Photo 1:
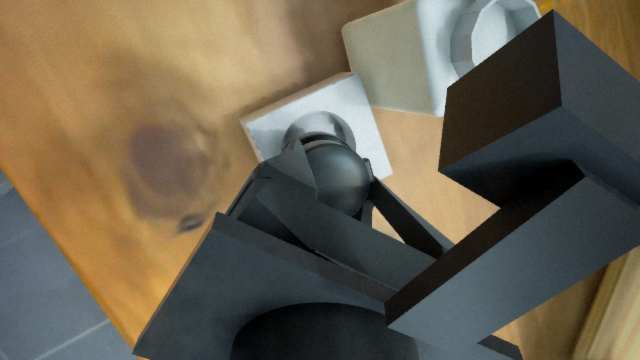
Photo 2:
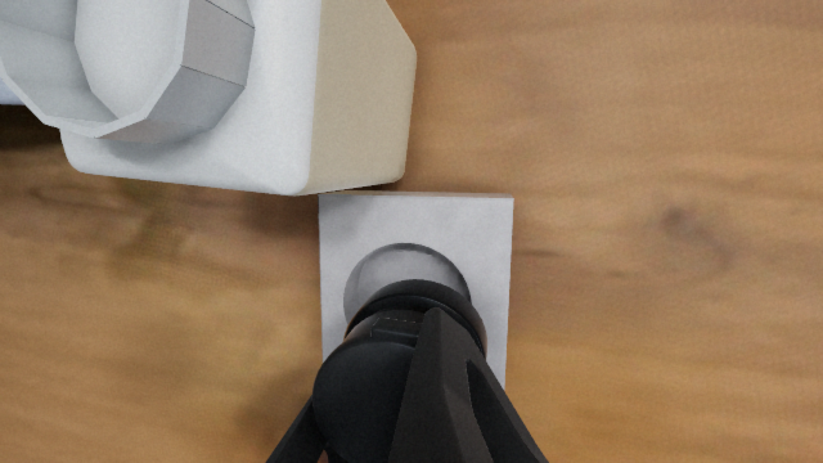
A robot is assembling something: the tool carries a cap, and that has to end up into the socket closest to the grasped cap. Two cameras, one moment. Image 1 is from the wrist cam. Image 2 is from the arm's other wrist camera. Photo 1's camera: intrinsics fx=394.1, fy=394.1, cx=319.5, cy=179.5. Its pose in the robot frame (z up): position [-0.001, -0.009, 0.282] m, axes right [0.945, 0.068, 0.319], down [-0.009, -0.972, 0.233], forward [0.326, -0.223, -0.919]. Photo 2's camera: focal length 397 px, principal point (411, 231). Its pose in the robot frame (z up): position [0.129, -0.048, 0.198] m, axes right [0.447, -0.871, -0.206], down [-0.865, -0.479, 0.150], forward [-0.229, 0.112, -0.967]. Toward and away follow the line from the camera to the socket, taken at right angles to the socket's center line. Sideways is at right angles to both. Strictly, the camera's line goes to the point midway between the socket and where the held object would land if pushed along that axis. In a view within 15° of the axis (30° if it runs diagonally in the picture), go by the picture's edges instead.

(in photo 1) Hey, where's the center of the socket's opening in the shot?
(320, 150)

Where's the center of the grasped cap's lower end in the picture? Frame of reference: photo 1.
(315, 169)

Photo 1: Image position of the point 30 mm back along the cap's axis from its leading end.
(328, 186)

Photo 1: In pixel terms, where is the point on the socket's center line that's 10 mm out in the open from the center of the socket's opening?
(325, 153)

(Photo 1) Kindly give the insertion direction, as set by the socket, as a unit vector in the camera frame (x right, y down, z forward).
[-0.32, -0.23, 0.92]

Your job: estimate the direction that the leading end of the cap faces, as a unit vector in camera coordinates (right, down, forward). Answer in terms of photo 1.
[-0.22, -0.30, 0.93]

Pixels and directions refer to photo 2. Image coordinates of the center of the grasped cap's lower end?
(419, 340)

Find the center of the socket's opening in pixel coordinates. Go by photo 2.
(405, 306)

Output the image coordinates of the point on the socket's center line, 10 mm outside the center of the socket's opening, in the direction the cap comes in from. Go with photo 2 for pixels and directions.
(398, 316)

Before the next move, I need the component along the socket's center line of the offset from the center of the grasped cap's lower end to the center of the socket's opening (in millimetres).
8 mm

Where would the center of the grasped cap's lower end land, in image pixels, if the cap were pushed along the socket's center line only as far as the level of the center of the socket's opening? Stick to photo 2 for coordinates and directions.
(423, 331)

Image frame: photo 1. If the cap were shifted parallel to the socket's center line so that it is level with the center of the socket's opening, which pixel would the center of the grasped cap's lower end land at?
(311, 166)

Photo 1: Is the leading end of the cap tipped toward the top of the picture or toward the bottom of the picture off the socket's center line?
Up

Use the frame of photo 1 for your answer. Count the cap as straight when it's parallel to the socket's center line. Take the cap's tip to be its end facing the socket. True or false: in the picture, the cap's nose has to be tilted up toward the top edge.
False

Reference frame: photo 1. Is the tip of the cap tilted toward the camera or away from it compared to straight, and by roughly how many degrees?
Away from the camera, 3°

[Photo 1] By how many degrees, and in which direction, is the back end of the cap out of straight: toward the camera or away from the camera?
3°, toward the camera

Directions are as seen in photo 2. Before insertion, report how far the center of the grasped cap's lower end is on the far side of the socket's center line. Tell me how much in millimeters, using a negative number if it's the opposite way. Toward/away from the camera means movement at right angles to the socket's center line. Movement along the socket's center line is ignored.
5

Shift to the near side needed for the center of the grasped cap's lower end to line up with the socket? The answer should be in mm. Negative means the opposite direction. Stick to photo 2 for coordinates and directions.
5
